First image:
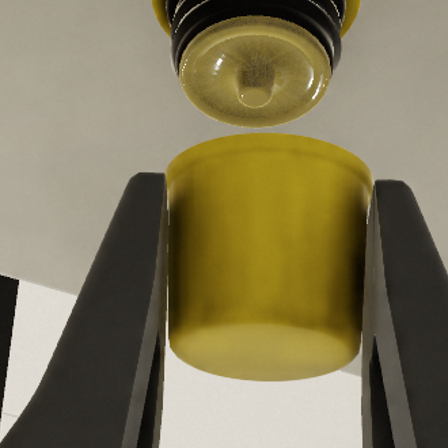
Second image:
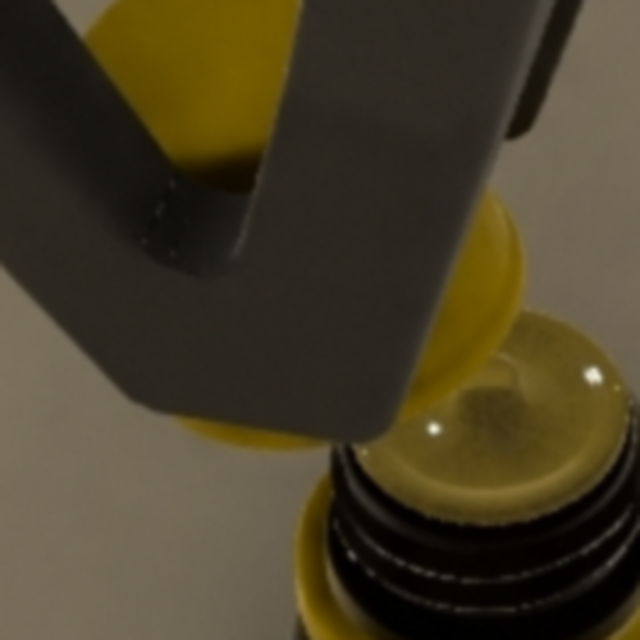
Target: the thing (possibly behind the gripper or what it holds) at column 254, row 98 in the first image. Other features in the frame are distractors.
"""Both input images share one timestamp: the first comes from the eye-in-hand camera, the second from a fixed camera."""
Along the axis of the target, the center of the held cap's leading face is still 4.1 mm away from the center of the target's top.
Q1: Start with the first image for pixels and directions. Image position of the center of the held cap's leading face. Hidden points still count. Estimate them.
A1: (268, 181)
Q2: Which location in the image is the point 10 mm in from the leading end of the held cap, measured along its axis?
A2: (266, 269)
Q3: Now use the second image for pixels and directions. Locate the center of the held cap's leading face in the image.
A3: (333, 309)
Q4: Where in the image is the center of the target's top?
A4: (486, 371)
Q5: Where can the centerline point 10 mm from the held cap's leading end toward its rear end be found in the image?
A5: (282, 173)
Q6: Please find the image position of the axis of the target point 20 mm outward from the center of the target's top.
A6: (477, 114)
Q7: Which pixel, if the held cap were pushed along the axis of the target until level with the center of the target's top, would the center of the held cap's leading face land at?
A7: (337, 360)
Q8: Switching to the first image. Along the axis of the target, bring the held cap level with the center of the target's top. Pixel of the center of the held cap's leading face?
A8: (268, 151)
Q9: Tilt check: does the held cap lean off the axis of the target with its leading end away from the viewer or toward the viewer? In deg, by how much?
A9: 14° toward
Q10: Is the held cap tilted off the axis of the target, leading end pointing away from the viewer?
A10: no
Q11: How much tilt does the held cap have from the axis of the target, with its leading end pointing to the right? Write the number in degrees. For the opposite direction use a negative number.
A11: 1
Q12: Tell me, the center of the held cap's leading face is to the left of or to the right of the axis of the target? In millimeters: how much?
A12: 1 mm right
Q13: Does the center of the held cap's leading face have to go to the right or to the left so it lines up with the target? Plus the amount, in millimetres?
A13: 1 mm left
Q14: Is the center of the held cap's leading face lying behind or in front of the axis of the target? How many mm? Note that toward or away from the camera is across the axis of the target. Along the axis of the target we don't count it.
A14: 8 mm behind
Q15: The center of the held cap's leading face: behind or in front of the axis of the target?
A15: behind
